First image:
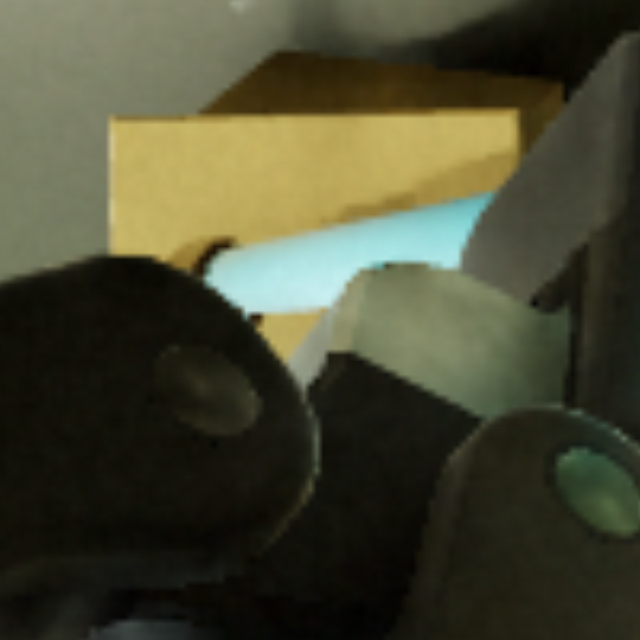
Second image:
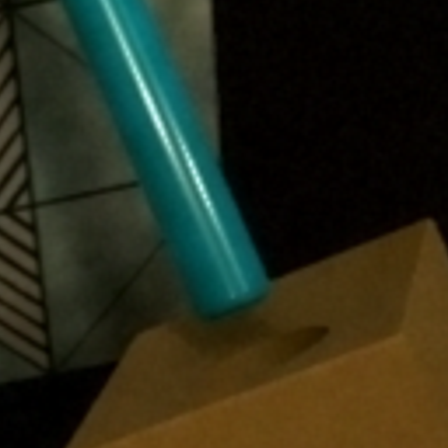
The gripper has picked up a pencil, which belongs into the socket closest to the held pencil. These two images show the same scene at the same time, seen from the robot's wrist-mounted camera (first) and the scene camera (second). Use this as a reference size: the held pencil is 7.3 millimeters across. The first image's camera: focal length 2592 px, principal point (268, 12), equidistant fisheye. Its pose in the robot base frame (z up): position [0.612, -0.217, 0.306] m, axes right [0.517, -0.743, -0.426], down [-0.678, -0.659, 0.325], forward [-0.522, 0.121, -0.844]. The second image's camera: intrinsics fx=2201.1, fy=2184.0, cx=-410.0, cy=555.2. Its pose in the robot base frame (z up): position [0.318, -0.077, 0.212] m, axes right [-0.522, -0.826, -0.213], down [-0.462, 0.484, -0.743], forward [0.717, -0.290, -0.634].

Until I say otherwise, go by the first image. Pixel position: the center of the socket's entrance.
(213, 292)
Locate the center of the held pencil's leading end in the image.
(238, 281)
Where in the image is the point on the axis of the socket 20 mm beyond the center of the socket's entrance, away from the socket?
(191, 299)
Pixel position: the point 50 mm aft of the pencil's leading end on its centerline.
(355, 263)
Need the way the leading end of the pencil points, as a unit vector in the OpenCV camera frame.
[-0.22, 0.13, 0.97]
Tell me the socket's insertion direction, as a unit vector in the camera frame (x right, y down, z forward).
[0.09, 0.08, 0.99]
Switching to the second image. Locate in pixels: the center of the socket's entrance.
(265, 355)
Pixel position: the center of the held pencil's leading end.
(238, 312)
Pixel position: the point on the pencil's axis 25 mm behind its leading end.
(136, 78)
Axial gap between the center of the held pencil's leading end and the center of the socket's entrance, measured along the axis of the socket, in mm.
4.2 mm
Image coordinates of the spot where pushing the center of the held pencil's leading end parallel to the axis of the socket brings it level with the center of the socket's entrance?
(256, 351)
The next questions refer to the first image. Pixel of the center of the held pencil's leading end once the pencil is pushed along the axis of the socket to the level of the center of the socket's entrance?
(242, 280)
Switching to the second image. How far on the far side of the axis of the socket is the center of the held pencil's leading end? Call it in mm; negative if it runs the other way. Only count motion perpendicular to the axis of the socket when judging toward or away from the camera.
3.4
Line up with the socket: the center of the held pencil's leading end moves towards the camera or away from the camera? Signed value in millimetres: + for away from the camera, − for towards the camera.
-3.4
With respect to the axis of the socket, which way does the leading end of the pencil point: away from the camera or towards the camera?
Towards
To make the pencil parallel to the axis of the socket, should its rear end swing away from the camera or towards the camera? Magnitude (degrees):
Towards, 18°
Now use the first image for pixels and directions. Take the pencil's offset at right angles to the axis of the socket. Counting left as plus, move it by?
3.1 mm
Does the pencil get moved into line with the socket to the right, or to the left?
left
